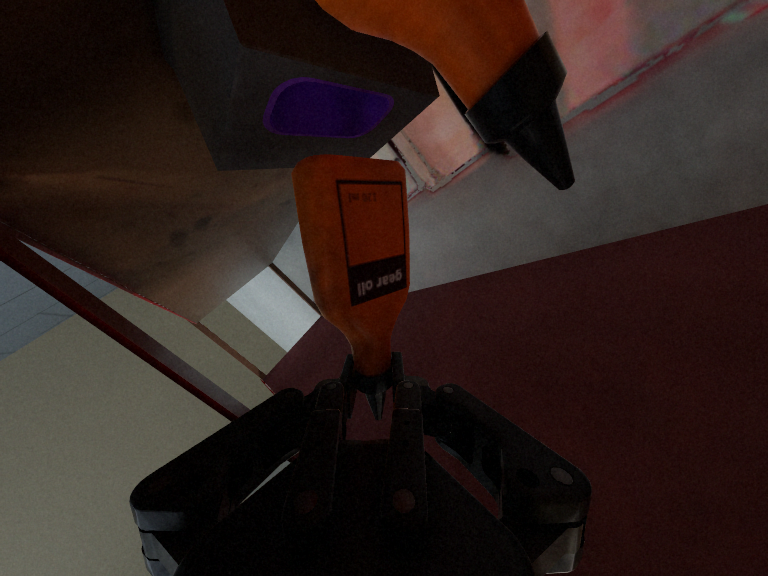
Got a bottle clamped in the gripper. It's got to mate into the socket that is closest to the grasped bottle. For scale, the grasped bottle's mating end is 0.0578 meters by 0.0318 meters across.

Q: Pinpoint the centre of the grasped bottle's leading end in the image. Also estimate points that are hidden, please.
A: (351, 163)
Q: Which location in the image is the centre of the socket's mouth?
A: (334, 114)
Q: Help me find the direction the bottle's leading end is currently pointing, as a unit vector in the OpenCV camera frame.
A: [-0.08, -0.95, -0.30]
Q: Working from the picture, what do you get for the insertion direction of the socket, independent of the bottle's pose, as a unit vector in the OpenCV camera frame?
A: [-0.33, -0.93, -0.15]
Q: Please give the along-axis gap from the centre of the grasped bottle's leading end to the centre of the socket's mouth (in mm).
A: 23.2 mm
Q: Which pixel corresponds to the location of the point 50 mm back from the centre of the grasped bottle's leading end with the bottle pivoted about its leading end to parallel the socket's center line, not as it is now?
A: (384, 259)
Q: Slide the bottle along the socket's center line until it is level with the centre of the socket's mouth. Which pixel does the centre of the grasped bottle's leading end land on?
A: (334, 114)
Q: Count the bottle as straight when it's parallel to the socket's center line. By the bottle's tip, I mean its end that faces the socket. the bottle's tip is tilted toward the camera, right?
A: yes
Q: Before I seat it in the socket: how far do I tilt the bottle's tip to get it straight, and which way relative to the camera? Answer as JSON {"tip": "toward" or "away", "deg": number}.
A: {"tip": "away", "deg": 8}
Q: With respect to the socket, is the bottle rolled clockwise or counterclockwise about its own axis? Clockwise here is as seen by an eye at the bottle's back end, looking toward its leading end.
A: counterclockwise
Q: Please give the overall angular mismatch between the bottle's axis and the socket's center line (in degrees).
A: 17 degrees
